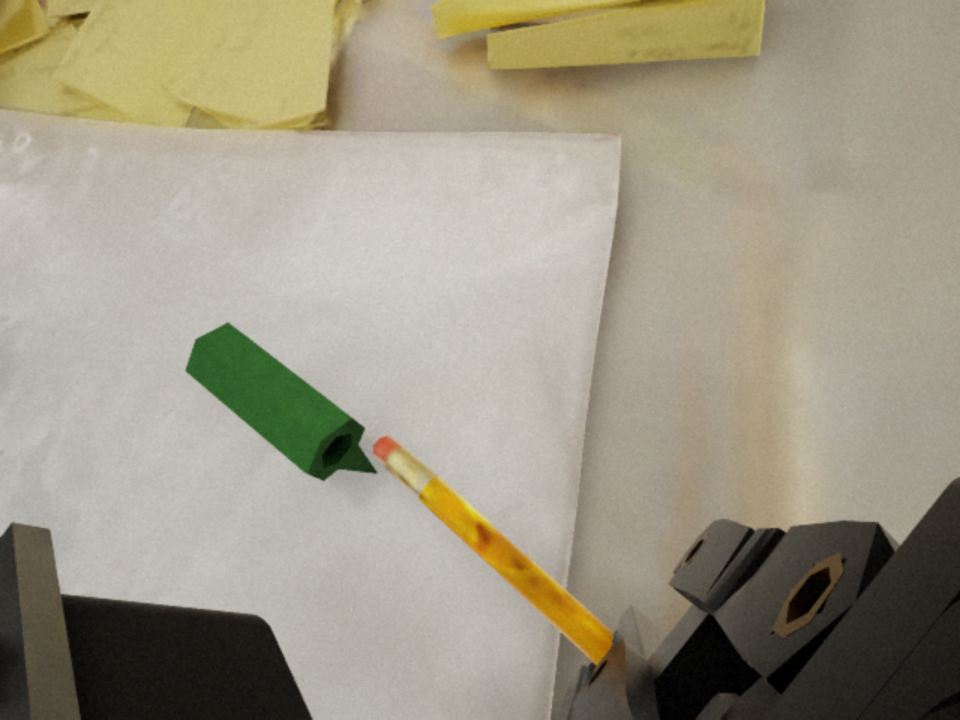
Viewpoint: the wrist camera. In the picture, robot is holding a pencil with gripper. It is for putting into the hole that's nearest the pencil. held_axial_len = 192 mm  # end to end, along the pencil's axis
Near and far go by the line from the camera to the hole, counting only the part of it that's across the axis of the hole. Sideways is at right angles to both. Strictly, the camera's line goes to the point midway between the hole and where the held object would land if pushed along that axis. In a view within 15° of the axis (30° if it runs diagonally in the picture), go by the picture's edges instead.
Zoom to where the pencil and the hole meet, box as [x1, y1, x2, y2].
[300, 310, 520, 530]
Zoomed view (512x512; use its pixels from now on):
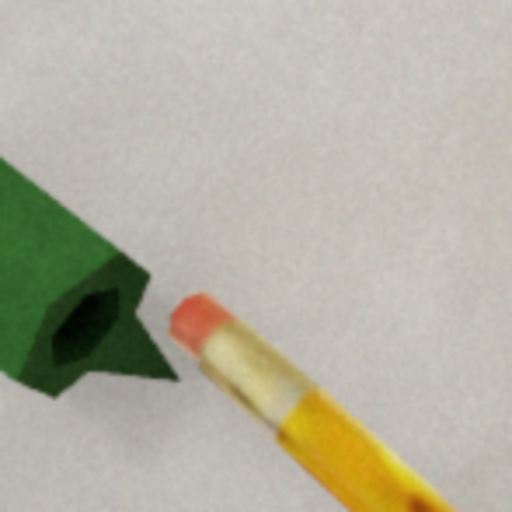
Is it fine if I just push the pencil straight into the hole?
Not yet. Swing the pencil's back end 4° up in the image and 3° toward the camera, pivoting on its leading end. Shift the pencil 0.8 cm down in the image. Then push it straight in.
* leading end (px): (182, 308)
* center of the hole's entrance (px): (86, 326)
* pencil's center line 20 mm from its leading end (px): (304, 420)
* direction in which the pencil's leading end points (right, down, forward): [-0.74, -0.59, 0.32]
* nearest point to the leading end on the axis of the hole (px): (136, 367)
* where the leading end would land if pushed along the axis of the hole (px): (133, 269)
